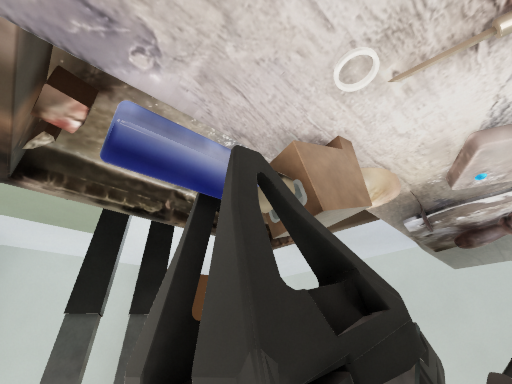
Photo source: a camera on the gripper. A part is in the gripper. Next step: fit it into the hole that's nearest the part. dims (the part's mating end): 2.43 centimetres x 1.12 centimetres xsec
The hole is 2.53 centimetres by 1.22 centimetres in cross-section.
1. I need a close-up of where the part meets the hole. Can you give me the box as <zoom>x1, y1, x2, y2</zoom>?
<zoom>110, 100, 360, 350</zoom>
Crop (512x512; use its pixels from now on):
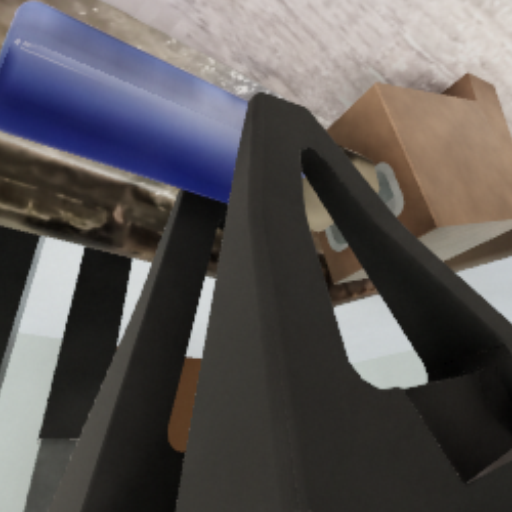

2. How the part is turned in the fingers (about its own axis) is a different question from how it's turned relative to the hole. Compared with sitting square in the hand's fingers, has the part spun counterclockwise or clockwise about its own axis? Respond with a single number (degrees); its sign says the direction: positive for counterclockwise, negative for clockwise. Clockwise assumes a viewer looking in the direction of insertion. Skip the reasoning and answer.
1

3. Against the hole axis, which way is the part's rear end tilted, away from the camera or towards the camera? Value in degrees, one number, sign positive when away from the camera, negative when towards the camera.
0

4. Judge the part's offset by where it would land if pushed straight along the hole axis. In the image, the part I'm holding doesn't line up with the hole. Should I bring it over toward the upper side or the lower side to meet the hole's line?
lower

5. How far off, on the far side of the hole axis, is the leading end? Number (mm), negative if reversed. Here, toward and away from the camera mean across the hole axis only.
-0.9

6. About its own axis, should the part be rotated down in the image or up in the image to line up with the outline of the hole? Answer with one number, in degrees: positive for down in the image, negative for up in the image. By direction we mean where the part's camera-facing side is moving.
4

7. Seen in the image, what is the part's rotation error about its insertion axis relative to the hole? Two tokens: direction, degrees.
anticlockwise 4

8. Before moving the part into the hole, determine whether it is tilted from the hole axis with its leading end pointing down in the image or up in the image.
Down

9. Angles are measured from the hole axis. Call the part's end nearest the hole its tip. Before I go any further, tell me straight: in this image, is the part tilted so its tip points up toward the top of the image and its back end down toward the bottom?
No
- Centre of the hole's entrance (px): (358, 209)
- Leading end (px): (347, 197)
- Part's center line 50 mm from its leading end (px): (168, 124)
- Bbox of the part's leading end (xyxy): [317, 162, 381, 232]
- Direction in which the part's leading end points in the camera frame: [0.77, 0.30, 0.57]
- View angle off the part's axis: 49°
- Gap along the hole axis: 4.8 mm
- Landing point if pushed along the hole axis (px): (360, 197)
